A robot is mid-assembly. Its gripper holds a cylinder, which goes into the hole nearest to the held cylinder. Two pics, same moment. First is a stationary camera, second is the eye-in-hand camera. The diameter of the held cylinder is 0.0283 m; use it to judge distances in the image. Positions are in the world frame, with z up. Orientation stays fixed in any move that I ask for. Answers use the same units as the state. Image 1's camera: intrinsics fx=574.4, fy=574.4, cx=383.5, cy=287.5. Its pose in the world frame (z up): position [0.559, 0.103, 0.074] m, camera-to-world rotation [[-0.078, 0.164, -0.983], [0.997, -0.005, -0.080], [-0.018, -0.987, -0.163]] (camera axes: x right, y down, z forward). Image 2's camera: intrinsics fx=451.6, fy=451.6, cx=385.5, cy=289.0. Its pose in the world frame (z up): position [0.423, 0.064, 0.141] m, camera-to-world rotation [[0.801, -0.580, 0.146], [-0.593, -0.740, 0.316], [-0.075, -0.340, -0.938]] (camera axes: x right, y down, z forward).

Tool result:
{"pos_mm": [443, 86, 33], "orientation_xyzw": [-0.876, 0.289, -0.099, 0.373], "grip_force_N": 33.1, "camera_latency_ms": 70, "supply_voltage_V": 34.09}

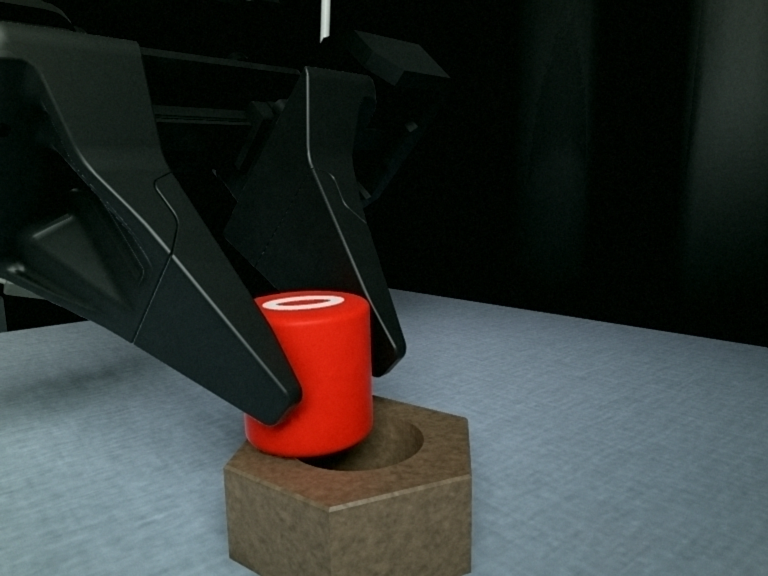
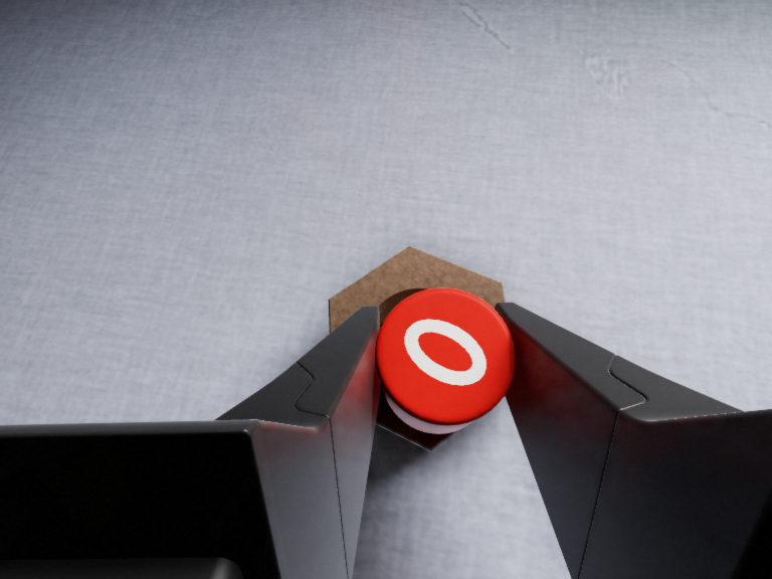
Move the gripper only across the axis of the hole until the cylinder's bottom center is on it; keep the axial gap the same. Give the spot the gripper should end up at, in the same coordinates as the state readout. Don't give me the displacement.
[446, 97, 33]
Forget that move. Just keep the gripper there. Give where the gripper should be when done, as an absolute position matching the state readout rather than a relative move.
[443, 86, 33]
